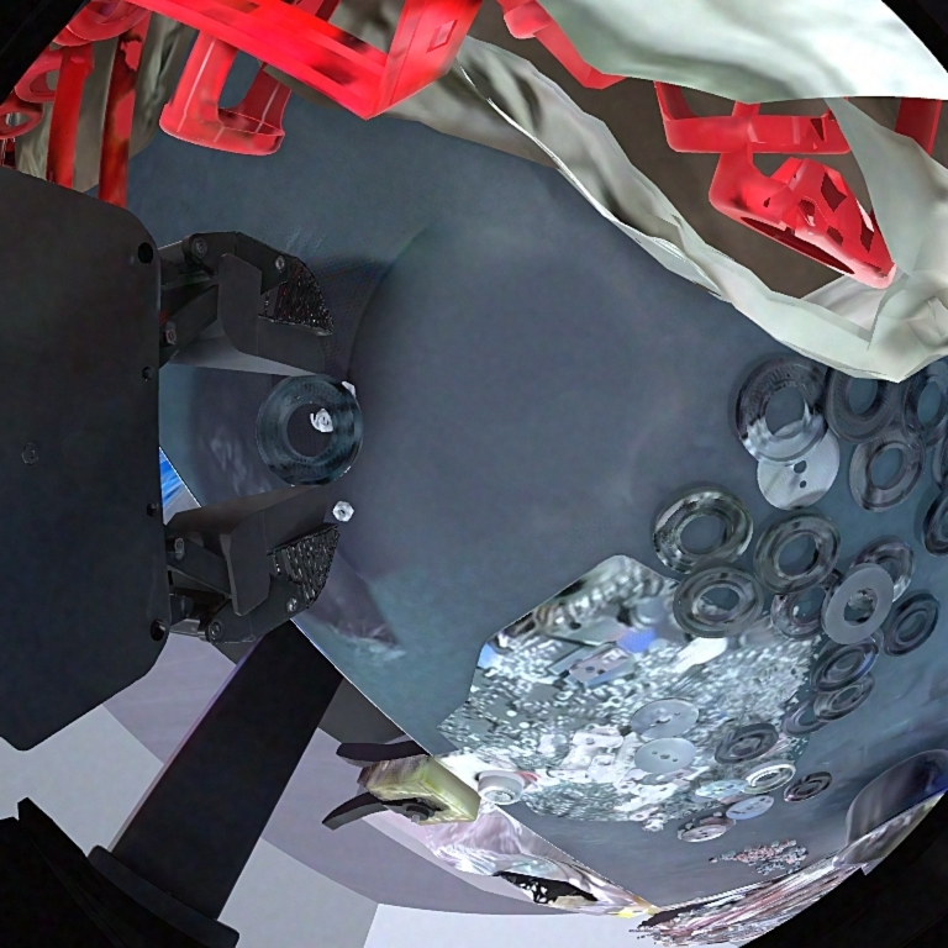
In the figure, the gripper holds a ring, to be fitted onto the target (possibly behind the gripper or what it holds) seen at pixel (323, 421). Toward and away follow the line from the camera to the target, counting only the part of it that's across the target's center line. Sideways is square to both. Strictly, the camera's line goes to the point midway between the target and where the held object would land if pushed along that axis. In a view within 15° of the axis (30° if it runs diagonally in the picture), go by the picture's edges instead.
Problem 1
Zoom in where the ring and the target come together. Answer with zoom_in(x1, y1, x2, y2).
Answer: zoom_in(220, 350, 390, 520)
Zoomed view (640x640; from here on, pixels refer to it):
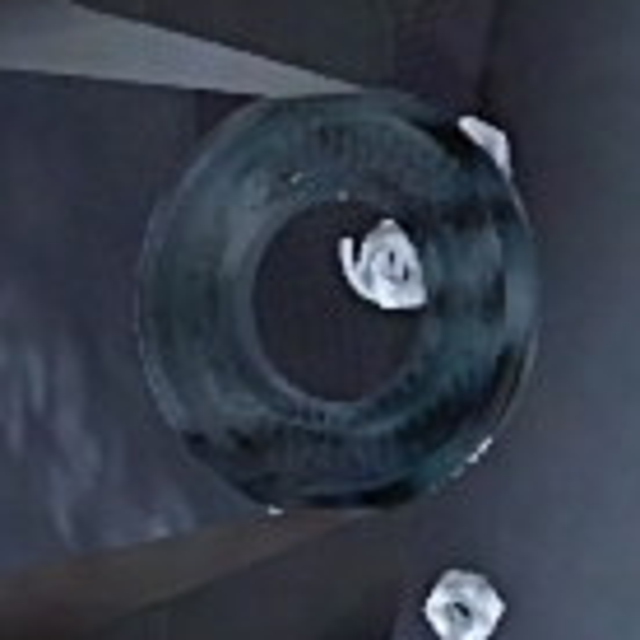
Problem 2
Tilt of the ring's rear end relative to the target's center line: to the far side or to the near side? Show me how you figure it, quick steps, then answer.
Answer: Leading end at (343, 300)
10 mm back along its center line: (310, 299)
If it were straight, that would be at (298, 331)
The difference has a component of 23.3 px to the near side
At about 7.33 px/mm, that's 23.3 / 7.33 = 3.2 mm
Its rear end leans asin(3.2 / 10) = 19° that way, so its leading end points to the far side
=> near side
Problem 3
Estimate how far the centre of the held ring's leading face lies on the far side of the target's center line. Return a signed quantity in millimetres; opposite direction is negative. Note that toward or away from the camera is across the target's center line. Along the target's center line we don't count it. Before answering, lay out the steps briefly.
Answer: Leading end at (343, 300), target at (390, 269)
Gap along the axis ≈ 10.7 mm
Pushed straight on, it lands at (387, 269)
Its miss has a component of 1.4 px to the far side
Scale that way ≈ 6.99 px/mm
Offset = 1.4 / 6.99 = 0.2 mm
=> +0.2
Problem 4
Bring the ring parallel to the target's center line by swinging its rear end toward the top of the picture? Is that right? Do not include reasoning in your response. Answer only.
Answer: no
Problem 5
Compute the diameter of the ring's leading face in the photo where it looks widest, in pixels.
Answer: 421 px
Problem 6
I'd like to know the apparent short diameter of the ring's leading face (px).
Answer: 380 px
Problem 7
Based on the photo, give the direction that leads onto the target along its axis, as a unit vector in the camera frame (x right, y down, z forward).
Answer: [0.19, -0.42, 0.89]
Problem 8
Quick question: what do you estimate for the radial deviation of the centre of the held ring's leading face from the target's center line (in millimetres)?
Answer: 0.3 mm
